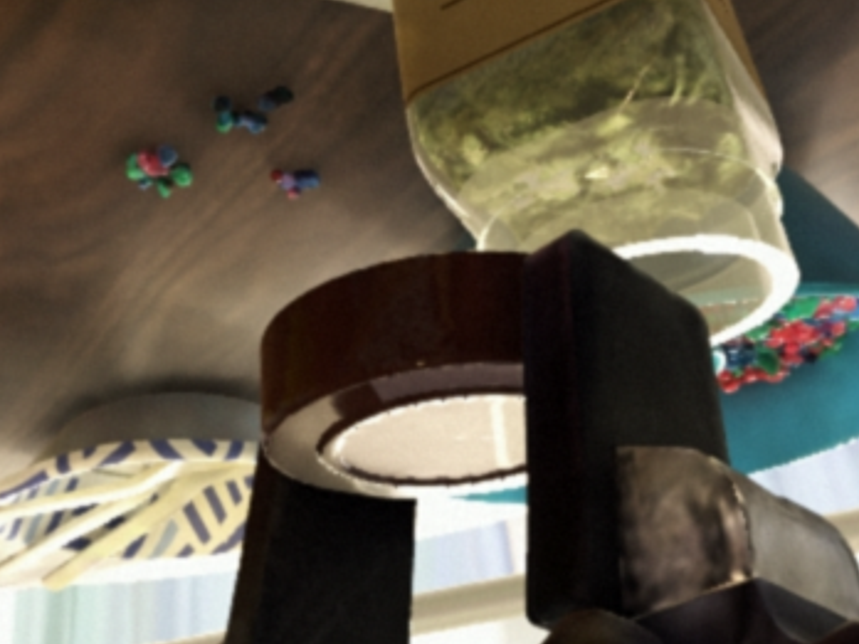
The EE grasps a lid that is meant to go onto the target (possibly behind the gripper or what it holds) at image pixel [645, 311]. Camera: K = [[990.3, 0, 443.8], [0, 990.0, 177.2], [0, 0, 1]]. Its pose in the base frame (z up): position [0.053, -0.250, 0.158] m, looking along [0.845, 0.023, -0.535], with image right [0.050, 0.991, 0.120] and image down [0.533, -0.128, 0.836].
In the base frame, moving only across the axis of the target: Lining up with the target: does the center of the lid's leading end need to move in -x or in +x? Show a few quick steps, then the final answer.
Move right ≈ 24.2 mm, along [-0.12, 0.99, 0.00]
Move away from the camera ≈ 6.2 mm, along [0.99, 0.12, 0.00]
x: 24.2 × -0.12 + 6.2 × 0.99 = 3.2 mm
Answer: +x
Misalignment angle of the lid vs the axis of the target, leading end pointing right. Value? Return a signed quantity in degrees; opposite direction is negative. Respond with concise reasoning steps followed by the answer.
Leading end at (449, 341)
10 mm back along its center line: (458, 421)
If it were straight, that would be at (460, 421)
The difference has a component of 2.1 px left
At about 8.65 px/mm, that's 2.1 / 8.65 = 0.2 mm
Its tail end leans asin(0.2 / 10) = 1° that way, so its leading end points right
Answer: 1
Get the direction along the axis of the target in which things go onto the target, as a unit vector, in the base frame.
[0.00, 0.00, -1.00]
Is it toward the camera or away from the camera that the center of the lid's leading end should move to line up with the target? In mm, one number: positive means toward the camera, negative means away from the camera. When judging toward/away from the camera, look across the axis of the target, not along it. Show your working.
Leading end at (449, 341), target at (645, 311)
Gap along the axis ≈ 2.0 mm
Pushed straight on, it lands at (447, 326)
Its miss has a component of 20.3 px toward the camera
Scale that way ≈ 3.26 px/mm
Offset = 20.3 / 3.26 = 6.2 mm
Answer: -6.2
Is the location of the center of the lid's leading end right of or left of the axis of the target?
left
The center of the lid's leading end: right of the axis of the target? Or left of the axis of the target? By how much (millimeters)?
left, 24.2 mm
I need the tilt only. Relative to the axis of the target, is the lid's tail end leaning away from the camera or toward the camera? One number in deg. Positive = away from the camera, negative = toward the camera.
-2
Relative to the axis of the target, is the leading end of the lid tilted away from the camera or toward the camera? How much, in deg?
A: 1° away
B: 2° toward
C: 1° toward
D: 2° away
D
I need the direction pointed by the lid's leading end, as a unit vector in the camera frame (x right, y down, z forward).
[-0.09, -0.82, 0.56]
